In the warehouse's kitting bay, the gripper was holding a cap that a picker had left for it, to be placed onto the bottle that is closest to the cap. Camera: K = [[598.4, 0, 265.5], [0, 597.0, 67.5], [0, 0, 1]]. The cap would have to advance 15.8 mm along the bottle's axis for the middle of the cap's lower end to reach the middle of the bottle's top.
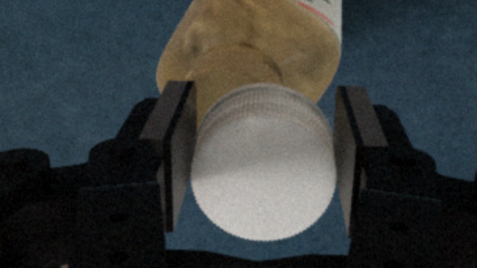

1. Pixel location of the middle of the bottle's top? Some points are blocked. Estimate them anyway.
[224, 114]
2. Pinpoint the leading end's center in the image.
[264, 146]
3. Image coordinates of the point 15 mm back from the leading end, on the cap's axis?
[263, 173]
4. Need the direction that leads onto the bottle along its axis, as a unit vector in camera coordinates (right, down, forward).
[0.12, -0.32, 0.94]
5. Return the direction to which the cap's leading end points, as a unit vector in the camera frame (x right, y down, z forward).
[0.02, -0.33, 0.95]
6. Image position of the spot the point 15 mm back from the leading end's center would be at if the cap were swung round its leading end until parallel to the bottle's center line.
[257, 173]
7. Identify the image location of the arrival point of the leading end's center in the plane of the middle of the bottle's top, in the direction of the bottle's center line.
[271, 123]
